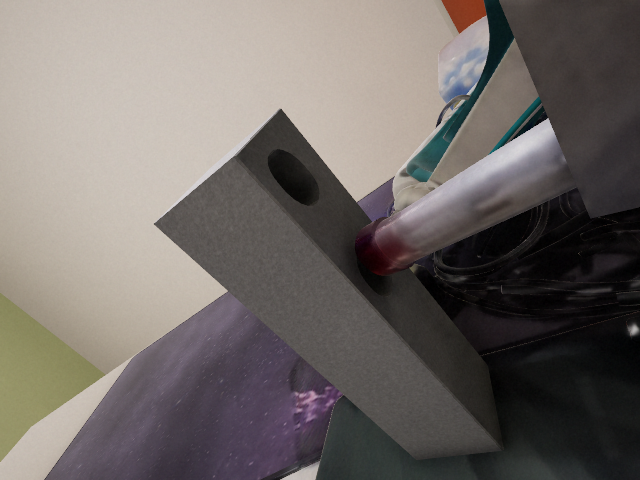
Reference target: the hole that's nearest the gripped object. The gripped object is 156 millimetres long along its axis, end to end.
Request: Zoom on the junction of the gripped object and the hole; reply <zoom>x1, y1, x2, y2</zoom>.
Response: <zoom>270, 70, 610, 410</zoom>
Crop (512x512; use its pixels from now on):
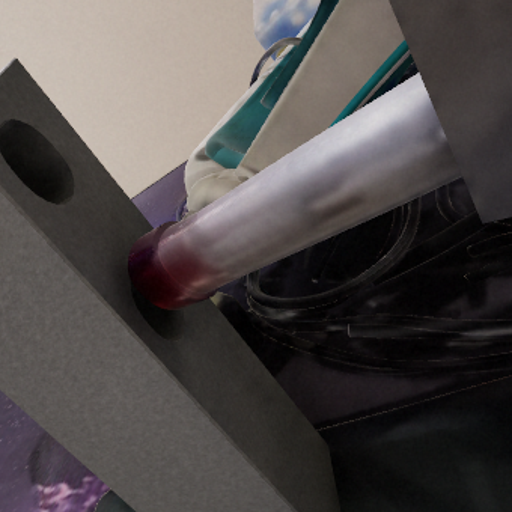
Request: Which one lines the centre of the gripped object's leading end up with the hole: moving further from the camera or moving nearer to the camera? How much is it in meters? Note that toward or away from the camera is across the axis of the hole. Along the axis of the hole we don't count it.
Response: 0.003 m further
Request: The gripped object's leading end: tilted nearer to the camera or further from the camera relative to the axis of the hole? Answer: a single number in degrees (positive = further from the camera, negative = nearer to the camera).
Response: 17
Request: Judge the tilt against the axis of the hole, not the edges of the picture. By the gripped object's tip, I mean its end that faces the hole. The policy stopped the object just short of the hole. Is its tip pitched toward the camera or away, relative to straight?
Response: Its tip is pitched away from the camera.
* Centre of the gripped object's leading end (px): (162, 273)
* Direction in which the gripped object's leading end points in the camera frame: [-0.57, 0.38, 0.72]
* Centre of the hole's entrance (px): (159, 302)
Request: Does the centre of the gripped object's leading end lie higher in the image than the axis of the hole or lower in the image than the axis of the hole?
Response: Higher
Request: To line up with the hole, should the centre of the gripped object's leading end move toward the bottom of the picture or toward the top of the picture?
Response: Down
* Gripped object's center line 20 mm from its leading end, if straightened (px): (267, 222)
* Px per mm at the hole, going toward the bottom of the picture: 5.5
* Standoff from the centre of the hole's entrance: 0.004 m
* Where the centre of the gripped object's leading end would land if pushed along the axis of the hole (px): (142, 282)
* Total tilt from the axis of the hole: 17°
